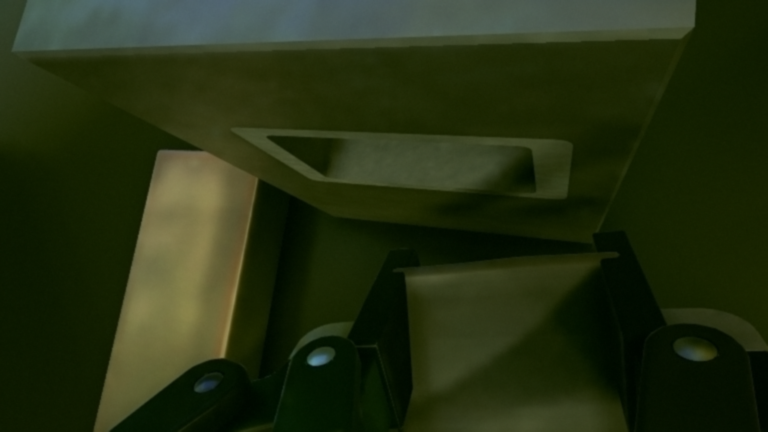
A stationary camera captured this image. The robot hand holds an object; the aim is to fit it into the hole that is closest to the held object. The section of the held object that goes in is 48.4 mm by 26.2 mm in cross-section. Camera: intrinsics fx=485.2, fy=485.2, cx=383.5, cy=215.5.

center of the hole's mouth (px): (406, 165)
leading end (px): (503, 259)
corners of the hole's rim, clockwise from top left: (262, 135), (531, 146), (537, 193), (327, 178)
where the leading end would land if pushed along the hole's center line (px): (511, 194)
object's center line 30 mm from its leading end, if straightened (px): (487, 392)

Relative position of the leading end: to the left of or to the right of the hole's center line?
right

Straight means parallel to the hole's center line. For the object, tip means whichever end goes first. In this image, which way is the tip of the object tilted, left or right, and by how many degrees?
Left, 11 degrees

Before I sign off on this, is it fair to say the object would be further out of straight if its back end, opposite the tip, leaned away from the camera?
Yes

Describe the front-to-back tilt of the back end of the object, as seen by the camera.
Leaning away from the camera

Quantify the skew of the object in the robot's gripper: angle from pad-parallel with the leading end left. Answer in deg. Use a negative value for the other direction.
-1

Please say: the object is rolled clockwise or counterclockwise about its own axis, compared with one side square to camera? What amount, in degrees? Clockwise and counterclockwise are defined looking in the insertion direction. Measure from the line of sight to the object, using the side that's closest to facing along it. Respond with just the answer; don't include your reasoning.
counterclockwise, 5°

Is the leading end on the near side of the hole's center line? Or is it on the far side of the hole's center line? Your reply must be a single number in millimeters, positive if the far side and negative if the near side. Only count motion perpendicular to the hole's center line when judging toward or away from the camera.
13.7

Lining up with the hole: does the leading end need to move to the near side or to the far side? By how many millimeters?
near side, 13.7 mm
